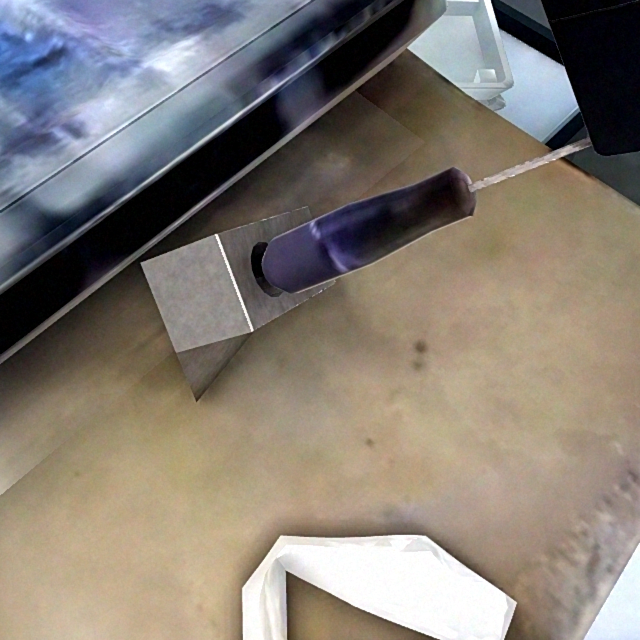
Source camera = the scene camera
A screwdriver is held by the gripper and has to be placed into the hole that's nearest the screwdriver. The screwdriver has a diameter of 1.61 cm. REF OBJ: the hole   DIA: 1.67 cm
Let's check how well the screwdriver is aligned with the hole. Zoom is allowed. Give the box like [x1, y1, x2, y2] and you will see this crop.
[180, 130, 480, 430]
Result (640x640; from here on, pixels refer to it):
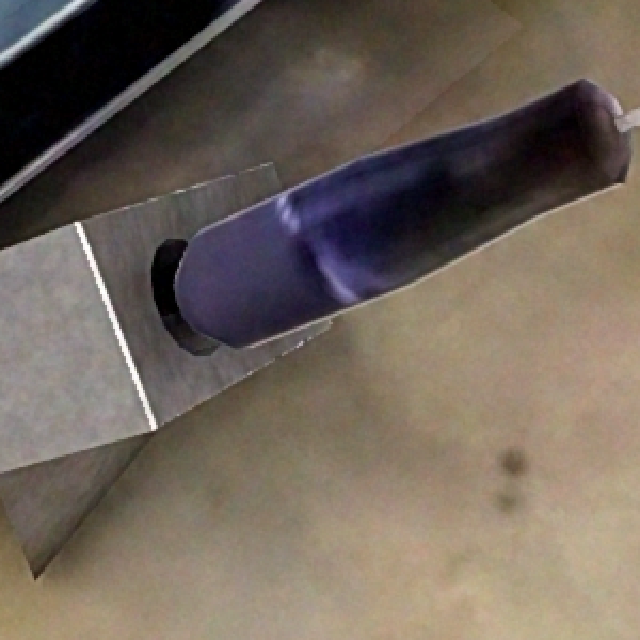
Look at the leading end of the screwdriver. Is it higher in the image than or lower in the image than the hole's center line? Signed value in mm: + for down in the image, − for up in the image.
+0.7
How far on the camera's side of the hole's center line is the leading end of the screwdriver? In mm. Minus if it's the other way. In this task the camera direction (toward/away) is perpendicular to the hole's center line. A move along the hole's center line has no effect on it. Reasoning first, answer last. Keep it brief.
Leading end at (198, 300), hole at (189, 297)
Gap along the axis ≈ 6.6 mm
Pushed straight in, it lands at (157, 313)
Its miss has a component of 35.4 px toward the camera
Scale that way ≈ 4.18 px/mm
Offset = 35.4 / 4.18 = 8.5 mm
Answer: +8.5
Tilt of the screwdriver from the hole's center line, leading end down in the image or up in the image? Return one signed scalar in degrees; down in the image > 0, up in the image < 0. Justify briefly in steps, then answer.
Leading end at (198, 300)
50 mm back along its center line: (553, 154)
If it were straight, that would be at (568, 179)
The difference has a component of 28.4 px up in the image
At about 9.29 px/mm, that's 28.4 / 9.29 = 3.1 mm
Its rear end leans asin(3.1 / 50) = 4° that way, so its leading end points down in the image
Answer: +4
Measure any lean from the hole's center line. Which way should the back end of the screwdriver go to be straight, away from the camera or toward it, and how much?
Away from the camera, 2 degrees.
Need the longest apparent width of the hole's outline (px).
125 px
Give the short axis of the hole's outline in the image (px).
65 px
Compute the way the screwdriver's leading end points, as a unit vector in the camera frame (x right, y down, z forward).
[-0.80, 0.27, 0.53]
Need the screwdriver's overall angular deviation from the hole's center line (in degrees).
4°
